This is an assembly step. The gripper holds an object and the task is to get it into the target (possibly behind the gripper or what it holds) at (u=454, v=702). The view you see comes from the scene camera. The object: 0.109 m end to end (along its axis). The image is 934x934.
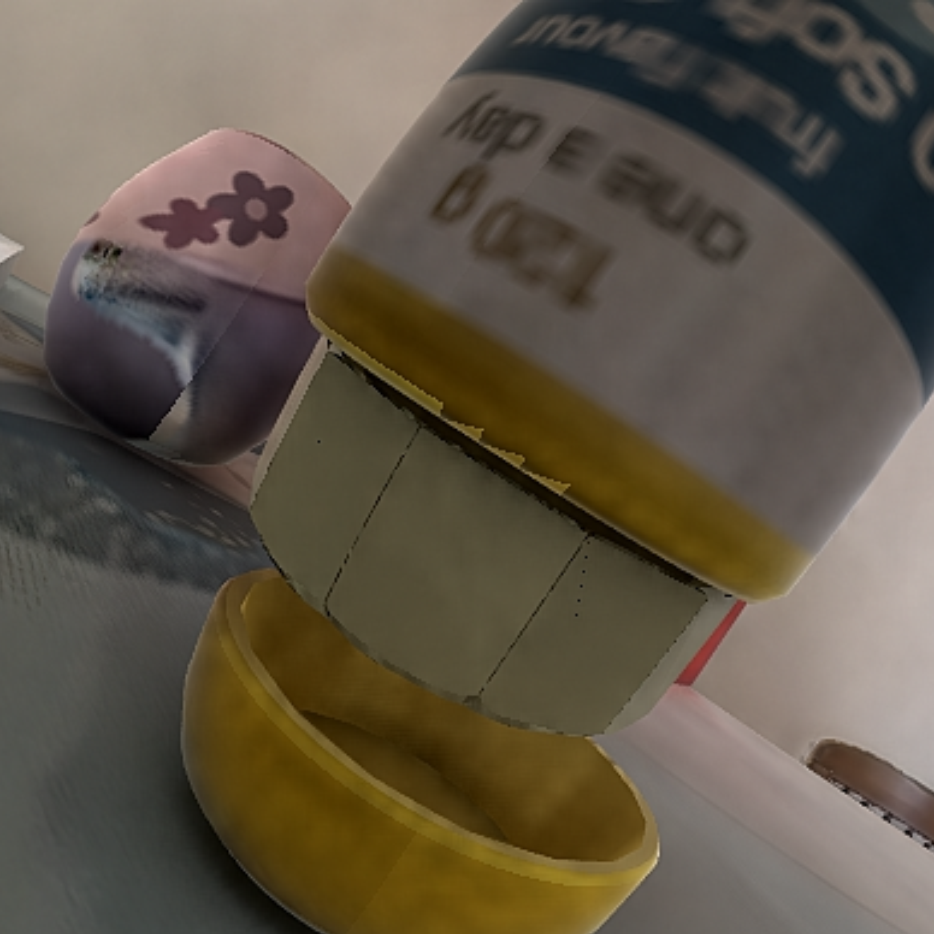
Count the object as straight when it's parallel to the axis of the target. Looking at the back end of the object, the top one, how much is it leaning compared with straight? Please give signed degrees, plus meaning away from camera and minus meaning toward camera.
-12°

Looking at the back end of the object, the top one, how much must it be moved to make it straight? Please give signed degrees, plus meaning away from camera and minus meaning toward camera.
+12°

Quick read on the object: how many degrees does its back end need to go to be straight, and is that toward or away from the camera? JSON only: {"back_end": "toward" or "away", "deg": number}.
{"back_end": "away", "deg": 12}

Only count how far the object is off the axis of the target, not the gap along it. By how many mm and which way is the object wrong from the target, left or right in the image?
7.7 mm left

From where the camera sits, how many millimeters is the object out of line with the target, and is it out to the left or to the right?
7.7 mm, to the left
